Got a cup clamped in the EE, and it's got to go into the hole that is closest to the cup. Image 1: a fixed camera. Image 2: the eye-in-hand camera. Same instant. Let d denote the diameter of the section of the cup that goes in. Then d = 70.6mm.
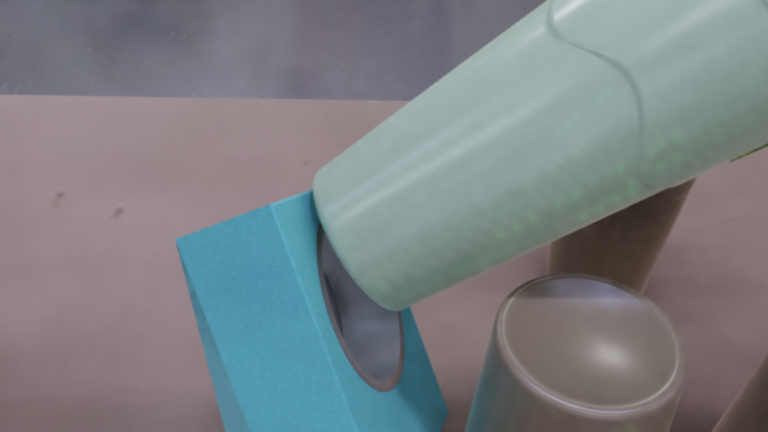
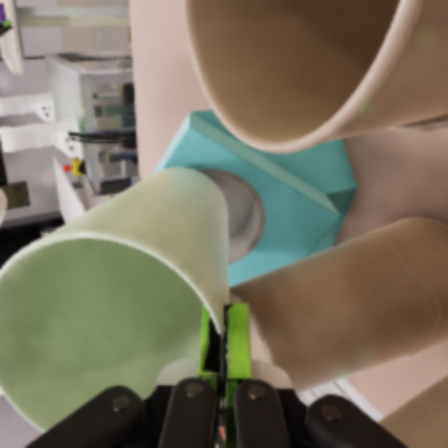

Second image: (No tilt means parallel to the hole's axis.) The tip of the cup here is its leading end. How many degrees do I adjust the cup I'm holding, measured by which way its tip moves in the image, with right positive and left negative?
-8°
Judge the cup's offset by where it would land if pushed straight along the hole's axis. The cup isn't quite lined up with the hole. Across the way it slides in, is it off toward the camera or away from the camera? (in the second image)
toward
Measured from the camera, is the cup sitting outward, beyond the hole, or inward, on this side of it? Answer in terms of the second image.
Inward
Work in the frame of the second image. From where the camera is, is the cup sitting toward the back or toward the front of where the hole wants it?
front
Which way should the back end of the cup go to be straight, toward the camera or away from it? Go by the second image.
Away from the camera, by 8°.
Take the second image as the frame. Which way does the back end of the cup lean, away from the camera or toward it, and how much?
Toward the camera, 8 degrees.
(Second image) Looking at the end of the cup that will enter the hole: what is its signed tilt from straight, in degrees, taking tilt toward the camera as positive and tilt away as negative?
-8°
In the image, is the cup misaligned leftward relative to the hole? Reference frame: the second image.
Yes
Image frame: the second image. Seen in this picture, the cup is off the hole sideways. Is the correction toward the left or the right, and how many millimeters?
Toward the right, 20.7 mm
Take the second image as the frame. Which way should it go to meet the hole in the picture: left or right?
Right
